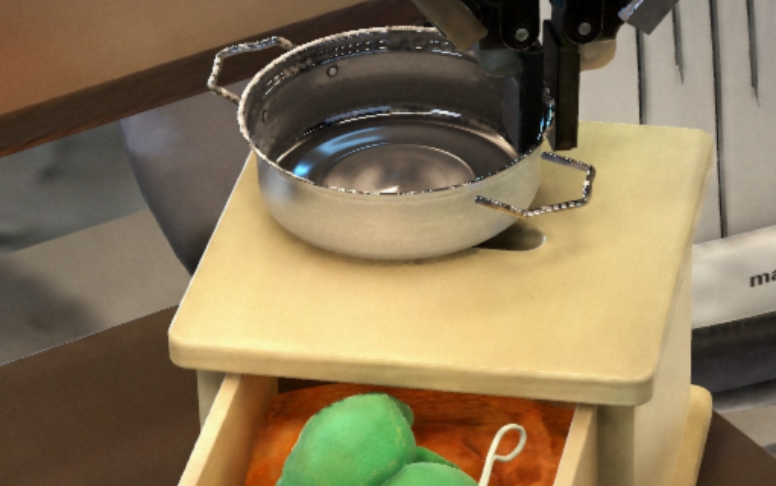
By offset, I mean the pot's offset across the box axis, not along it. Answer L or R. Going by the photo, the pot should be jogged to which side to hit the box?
R
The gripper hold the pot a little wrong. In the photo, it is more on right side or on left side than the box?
Left side
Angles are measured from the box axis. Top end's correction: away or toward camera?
away
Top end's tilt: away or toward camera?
toward
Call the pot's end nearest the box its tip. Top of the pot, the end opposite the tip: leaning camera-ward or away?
Camera-ward
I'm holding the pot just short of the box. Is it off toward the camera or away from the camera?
It's off away from the camera.
